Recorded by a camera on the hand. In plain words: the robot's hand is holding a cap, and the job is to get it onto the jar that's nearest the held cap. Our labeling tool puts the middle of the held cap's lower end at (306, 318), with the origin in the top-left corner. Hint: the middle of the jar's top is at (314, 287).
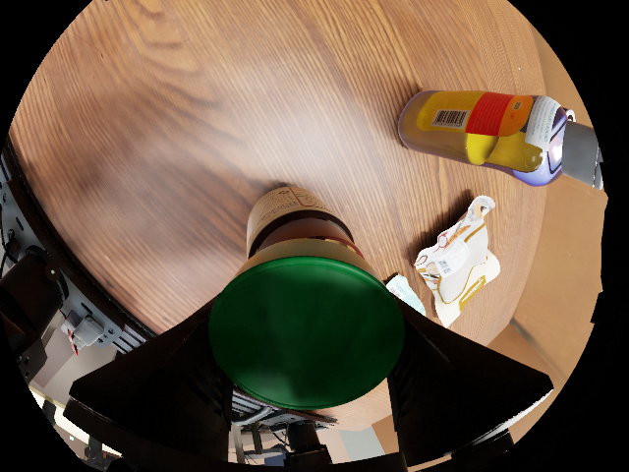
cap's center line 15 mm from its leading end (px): (306, 339)
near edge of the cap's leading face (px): (281, 241)
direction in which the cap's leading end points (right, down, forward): [-0.02, -0.18, 0.98]
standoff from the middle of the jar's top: 23.2 mm
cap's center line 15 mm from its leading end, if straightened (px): (316, 346)
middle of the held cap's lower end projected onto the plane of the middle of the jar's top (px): (295, 284)

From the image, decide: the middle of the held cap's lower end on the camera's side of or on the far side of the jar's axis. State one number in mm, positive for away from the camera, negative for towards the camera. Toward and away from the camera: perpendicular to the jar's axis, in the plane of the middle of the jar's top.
-6.5

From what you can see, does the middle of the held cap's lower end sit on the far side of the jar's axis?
no

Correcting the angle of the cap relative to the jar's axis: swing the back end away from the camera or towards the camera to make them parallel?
away

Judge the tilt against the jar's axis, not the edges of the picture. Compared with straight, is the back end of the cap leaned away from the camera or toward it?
Toward the camera

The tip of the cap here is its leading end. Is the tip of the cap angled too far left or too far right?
Too far right

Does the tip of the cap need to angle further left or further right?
Further left

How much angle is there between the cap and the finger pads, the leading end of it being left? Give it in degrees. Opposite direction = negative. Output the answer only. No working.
0
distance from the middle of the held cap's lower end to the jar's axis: 10.8 mm
